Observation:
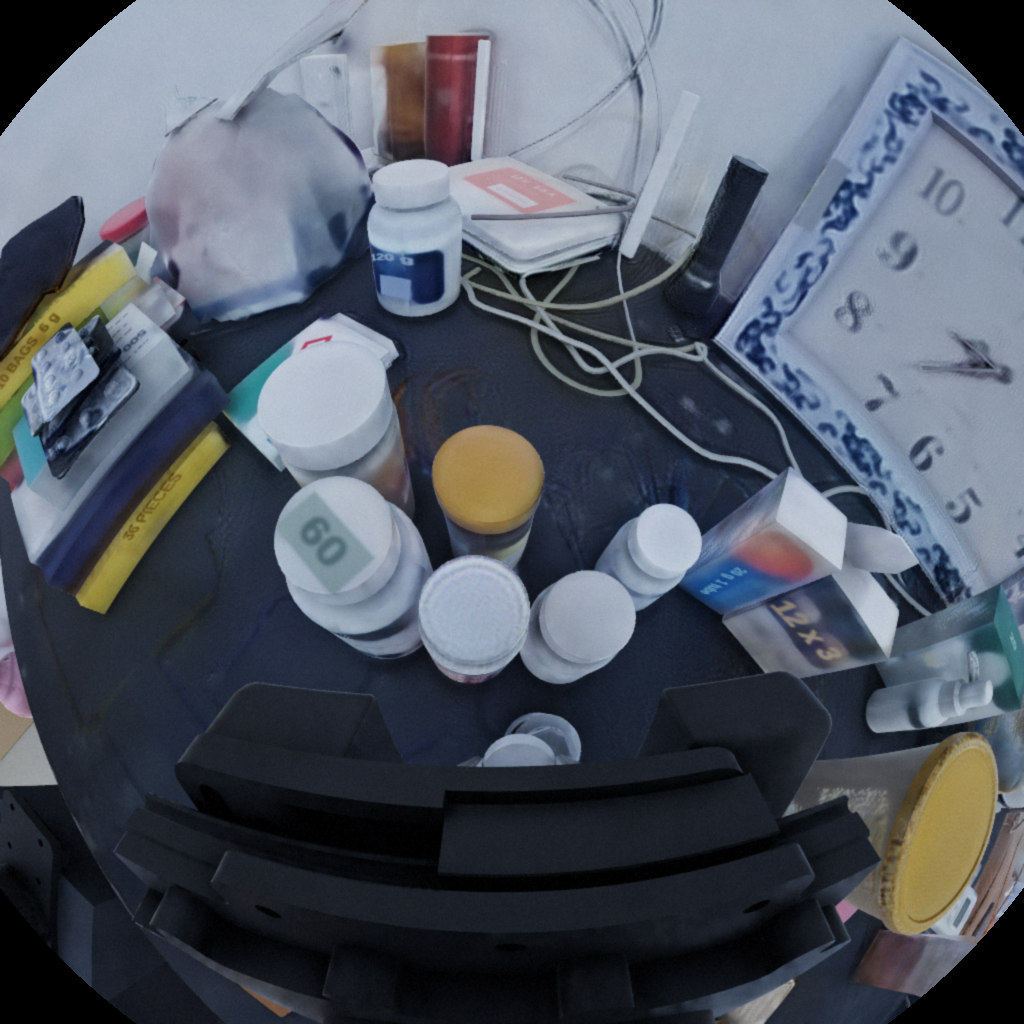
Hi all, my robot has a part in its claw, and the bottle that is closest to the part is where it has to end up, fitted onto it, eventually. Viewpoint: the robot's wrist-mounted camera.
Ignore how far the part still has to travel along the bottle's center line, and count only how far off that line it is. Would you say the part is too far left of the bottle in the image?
Yes
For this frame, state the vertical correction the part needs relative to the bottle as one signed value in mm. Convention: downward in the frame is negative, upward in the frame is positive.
+2.7 mm
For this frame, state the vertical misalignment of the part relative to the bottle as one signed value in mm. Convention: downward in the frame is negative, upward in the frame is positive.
-2.7 mm
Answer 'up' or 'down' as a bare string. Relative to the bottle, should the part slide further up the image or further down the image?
up
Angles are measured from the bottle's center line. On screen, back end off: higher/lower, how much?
Lower, 15°
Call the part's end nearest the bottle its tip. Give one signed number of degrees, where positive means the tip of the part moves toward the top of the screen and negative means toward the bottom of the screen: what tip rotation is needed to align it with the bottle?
-15
